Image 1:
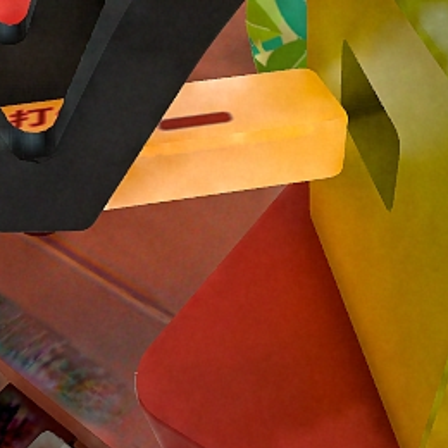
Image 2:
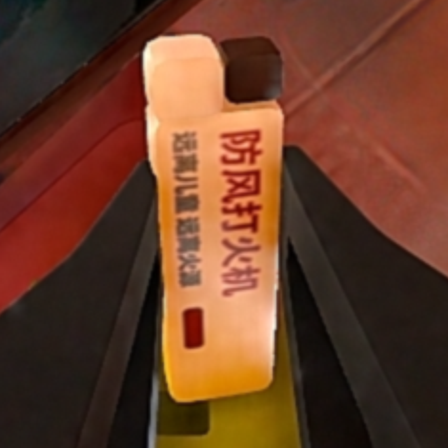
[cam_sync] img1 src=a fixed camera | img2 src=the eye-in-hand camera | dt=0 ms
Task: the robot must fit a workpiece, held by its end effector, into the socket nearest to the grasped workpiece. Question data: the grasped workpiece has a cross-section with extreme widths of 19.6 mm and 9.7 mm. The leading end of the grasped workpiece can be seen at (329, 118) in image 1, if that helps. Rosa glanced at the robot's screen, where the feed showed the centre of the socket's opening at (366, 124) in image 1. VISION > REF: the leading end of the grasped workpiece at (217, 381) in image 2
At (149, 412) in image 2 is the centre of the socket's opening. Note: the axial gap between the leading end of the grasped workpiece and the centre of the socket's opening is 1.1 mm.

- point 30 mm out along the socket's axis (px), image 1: (143, 178)
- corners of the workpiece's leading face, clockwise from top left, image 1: (314, 63), (354, 114), (347, 177), (310, 122)
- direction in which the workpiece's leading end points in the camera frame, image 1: [0.98, -0.16, 0.08]
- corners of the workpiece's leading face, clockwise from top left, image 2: (166, 371), (258, 357), (271, 391), (173, 407)
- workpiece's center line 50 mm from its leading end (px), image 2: (214, 174)
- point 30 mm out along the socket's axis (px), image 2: (139, 287)
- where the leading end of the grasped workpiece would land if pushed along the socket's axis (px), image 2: (218, 385)
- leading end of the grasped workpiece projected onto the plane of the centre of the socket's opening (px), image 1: (336, 117)
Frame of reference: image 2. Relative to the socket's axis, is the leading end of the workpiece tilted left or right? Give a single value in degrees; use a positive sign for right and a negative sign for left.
1
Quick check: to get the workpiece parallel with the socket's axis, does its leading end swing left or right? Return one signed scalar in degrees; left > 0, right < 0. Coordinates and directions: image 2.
1
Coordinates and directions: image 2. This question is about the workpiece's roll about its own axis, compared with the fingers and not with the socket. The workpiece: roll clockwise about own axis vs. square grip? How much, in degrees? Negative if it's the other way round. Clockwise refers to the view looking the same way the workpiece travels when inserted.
-10
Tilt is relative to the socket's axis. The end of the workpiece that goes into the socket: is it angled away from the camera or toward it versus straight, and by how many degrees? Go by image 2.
Away from the camera, 7°
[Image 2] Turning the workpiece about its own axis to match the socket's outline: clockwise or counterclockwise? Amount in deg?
clockwise, 11°
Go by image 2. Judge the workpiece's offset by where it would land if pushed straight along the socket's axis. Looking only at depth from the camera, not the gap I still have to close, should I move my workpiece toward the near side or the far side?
Toward the near side.
